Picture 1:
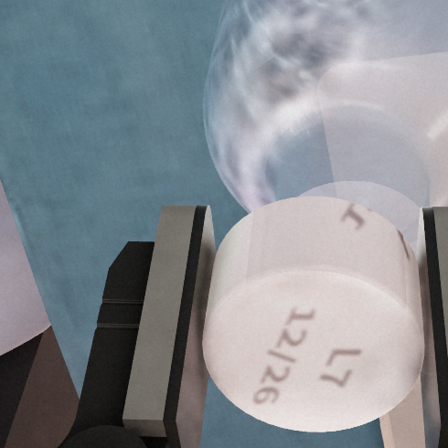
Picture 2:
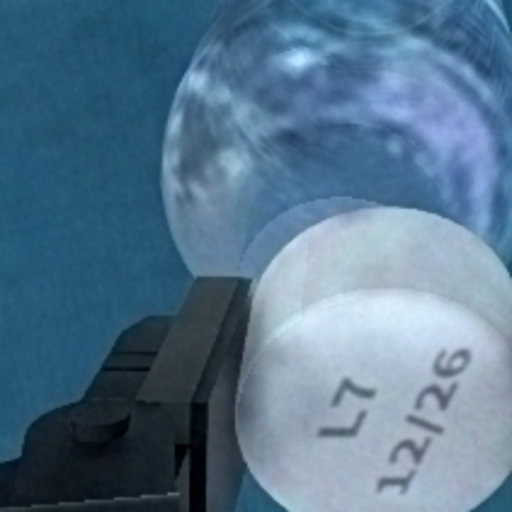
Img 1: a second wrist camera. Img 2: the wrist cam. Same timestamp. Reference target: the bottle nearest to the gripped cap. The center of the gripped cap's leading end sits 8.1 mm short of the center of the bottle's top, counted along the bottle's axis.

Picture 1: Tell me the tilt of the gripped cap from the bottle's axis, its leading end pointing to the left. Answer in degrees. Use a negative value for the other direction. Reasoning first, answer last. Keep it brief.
Leading end at (315, 279)
10 mm back along its center line: (313, 323)
If it were straight, that would be at (313, 326)
The difference has a component of 0.2 px to the right
At about 6.78 px/mm, that's 0.2 / 6.78 = 0.0 mm
Its back end leans asin(0.0 / 10) = 0° that way
Answer: 0
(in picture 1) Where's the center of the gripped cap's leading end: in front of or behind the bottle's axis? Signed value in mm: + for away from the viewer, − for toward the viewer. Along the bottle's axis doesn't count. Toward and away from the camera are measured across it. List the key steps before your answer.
Picture 1: leading end at (315, 279), bottle at (352, 243)
Picture 2: leading end at (386, 325), bottle at (341, 293)
Let g be the gap along the axis, d the offset away from picture 1's camera, and s the offset to the right in picture 1
s ≈ -5.6 mm
In picture 1 it looks 5.6 mm out along the axis: 0.67 g + 0.74 d + 0.02 s = 5.6
In picture 2 it looks 3.5 mm out along the axis: 0.49 g - 0.87 d + 0.01 s = 3.5
Solving: g = 8.0 mm, d = 0.4 mm
Answer: 0.4
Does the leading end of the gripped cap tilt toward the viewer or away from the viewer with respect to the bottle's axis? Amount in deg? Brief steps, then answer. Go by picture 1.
If it were straight, the gripped cap would be seen about 44° from end-on
It's seen about 40° from end-on
Its back end leans 44 - 40 = 4° toward the viewer, so its leading end points away from the viewer
Answer: 4° away
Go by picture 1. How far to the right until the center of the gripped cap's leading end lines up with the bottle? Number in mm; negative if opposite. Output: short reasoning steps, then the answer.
Leading end at (315, 279), bottle at (352, 243)
Gap along the axis ≈ 8.1 mm
Pushed straight on, it lands at (317, 244)
Its miss has a component of 34.8 px to the left
Scale that way ≈ 6.18 px/mm
Offset = 34.8 / 6.18 = 5.6 mm
Answer: 5.6
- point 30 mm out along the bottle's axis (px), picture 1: (350, 390)
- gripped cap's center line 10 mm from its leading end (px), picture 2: (385, 377)
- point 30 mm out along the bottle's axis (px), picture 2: (330, 440)
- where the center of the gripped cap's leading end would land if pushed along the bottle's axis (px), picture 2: (386, 291)
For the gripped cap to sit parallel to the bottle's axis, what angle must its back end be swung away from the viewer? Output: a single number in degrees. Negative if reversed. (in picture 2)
-4
